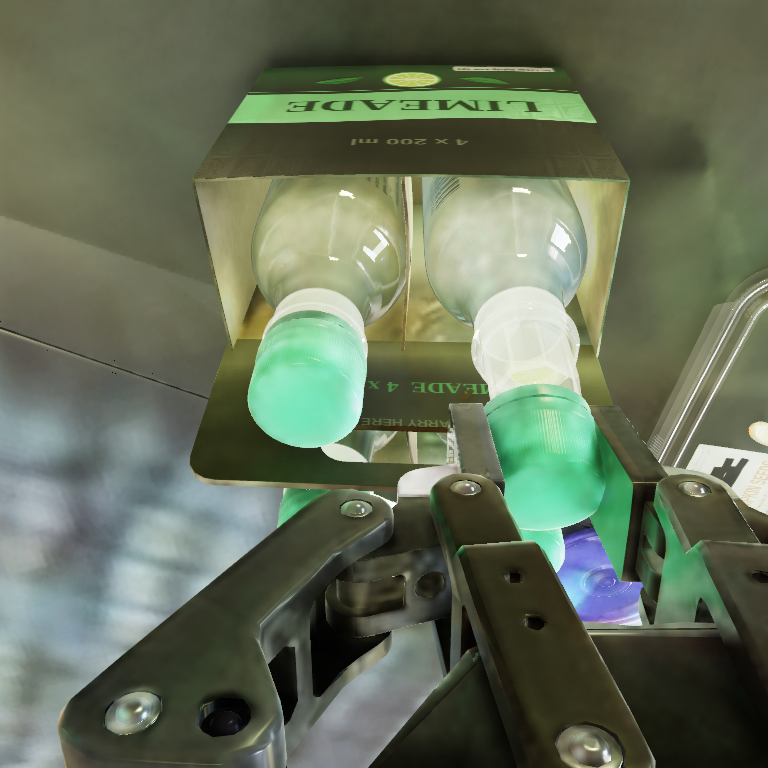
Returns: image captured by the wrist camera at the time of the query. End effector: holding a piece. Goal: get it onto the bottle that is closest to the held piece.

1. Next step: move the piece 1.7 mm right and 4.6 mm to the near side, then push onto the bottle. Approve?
No. Tilt the piece's rear end 9° to the near side, pivoting on its leading end. Then make that move, and slide it straight on.
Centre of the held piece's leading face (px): [533, 422]
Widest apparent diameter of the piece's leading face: 115 px
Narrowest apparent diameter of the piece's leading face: 73 px
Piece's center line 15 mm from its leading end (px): [542, 476]
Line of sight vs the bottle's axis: 40°
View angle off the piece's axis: 50°
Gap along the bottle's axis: 2.1 mm
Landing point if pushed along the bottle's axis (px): [531, 416]
